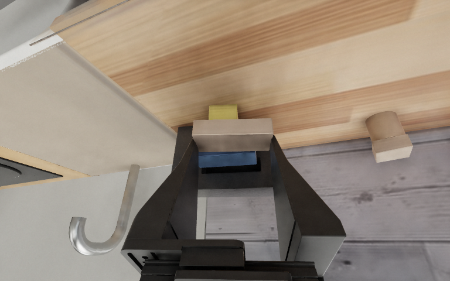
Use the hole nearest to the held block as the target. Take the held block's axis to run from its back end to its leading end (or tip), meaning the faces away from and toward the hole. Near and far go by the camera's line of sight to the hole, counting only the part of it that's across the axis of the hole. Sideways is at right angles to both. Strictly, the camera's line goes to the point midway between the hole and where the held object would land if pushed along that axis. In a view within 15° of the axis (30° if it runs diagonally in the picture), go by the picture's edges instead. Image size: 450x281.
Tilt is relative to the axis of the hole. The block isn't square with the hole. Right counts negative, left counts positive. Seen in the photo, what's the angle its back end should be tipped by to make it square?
7°

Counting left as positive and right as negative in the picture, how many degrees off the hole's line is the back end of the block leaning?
-7°

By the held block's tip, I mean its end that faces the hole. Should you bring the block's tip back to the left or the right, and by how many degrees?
The right, 7°

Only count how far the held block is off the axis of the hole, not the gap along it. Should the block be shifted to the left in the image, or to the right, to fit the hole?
It should be shifted to the left.

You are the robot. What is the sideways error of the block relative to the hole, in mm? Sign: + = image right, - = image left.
+10 mm
